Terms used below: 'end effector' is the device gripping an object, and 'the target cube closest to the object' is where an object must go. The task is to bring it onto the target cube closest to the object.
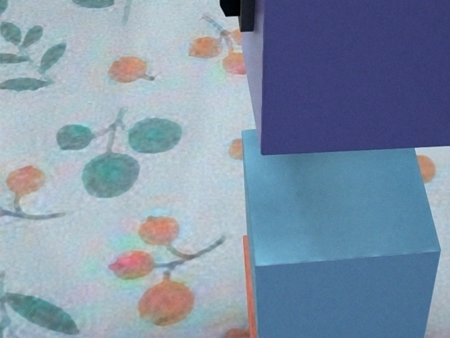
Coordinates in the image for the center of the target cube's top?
(335, 186)
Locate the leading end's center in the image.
(345, 93)
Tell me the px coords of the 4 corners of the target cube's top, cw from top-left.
(239, 129), (407, 114), (442, 250), (254, 266)
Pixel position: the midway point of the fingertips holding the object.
(350, 9)
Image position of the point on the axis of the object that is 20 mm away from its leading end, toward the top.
(349, 47)
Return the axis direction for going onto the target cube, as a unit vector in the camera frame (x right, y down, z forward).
[0.05, 0.66, 0.75]
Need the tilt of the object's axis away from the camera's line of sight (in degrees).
57
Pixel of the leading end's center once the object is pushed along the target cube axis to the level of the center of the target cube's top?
(342, 166)
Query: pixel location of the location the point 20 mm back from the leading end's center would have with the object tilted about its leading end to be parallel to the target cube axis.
(347, 53)
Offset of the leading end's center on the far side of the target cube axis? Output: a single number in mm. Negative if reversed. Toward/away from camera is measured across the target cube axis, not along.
+10.5
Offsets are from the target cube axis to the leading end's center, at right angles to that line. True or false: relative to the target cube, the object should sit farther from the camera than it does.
False
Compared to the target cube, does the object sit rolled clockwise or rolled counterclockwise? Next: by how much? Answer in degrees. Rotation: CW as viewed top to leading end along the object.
1° counterclockwise
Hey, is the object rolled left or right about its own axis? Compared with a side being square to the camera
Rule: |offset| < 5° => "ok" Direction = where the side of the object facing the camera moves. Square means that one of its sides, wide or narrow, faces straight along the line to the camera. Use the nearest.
Right
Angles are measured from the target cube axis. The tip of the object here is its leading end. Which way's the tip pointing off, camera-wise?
Toward the camera.
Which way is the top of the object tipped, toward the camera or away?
away
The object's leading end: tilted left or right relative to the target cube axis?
Left
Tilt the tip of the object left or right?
Right
